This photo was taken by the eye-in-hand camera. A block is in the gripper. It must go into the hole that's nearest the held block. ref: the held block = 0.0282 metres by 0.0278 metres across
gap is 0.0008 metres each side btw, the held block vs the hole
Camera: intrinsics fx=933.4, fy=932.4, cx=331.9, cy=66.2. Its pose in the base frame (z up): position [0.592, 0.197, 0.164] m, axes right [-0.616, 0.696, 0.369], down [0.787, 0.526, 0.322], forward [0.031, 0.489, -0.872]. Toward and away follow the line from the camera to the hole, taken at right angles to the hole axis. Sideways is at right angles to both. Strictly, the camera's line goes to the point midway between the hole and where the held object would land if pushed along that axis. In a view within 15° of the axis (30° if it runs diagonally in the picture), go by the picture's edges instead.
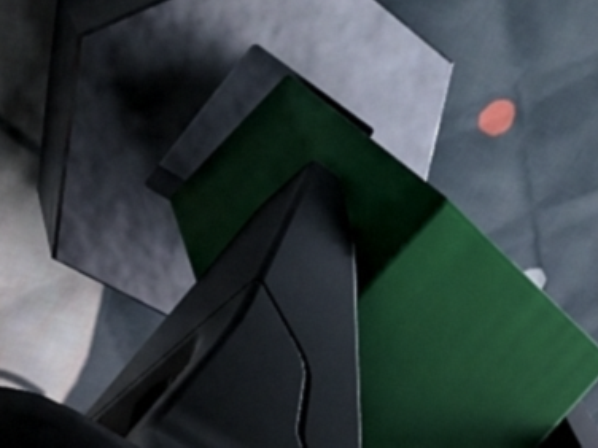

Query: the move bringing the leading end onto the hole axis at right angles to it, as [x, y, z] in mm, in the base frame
[-1.3, -3.5, 0.0]
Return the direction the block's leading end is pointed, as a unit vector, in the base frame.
[0.06, 0.19, -0.98]
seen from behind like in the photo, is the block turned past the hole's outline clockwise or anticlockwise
clockwise
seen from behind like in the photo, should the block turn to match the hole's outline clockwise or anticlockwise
anticlockwise
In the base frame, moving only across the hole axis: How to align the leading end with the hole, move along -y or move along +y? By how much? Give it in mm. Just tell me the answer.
-y, 3.5 mm
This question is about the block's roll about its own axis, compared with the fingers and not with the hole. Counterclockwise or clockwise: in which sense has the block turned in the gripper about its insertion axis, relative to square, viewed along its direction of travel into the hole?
Clockwise
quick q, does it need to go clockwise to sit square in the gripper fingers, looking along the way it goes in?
no
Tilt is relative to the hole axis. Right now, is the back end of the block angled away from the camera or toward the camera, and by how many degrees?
Toward the camera, 11.7 degrees
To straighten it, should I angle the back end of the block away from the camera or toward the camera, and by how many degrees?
Away from the camera, 11.7 degrees
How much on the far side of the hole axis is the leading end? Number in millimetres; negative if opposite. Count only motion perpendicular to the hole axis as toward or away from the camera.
3.8
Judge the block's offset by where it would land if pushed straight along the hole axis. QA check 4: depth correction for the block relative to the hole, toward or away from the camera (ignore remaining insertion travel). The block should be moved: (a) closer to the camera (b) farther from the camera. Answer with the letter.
a
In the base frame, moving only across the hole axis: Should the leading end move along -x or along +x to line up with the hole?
-x
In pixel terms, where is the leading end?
(286, 188)
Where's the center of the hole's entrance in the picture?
(264, 156)
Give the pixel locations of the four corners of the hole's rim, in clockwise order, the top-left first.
(254, 41), (376, 130), (273, 261), (142, 185)
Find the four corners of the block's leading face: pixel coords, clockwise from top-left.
(287, 71), (399, 179), (285, 300), (166, 198)
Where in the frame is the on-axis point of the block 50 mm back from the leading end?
(380, 313)
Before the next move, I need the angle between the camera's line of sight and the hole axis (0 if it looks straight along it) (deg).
30.5 degrees
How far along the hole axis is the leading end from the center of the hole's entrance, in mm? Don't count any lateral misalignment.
6.3 mm
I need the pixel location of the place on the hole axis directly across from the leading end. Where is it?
(275, 172)
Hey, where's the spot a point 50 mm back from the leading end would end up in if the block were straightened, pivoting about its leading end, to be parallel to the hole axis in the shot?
(422, 370)
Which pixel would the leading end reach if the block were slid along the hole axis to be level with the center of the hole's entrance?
(274, 172)
